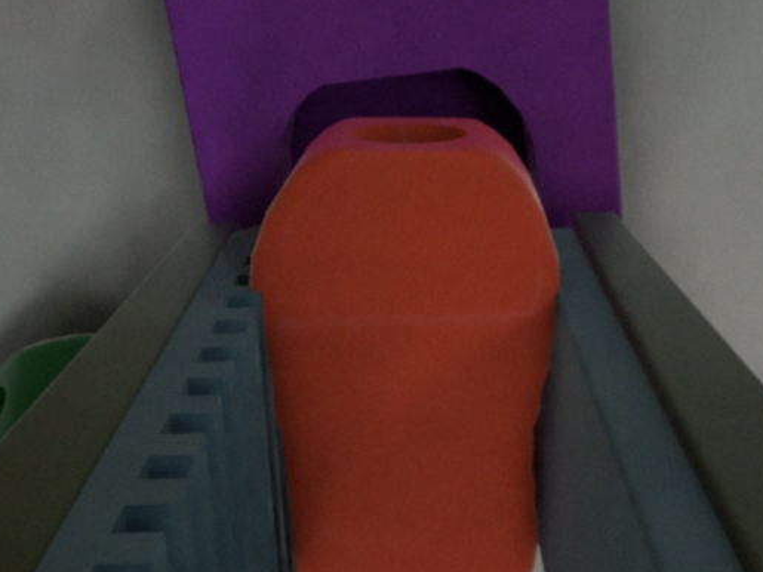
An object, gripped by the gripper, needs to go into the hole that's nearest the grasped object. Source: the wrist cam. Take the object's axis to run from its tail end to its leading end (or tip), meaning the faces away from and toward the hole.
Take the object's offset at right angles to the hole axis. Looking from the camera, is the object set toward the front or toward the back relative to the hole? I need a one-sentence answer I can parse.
It is set toward the back.
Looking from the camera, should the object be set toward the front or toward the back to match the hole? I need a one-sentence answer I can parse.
It should be set toward the front.
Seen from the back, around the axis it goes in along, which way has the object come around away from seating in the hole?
Clockwise
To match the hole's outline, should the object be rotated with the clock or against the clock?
against
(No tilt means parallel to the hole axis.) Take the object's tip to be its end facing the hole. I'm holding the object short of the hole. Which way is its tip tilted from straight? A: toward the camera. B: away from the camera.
B
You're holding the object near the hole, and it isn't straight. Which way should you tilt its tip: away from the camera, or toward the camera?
toward
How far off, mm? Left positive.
0.7 mm
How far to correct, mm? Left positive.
-0.7 mm
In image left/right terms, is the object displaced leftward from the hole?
Yes
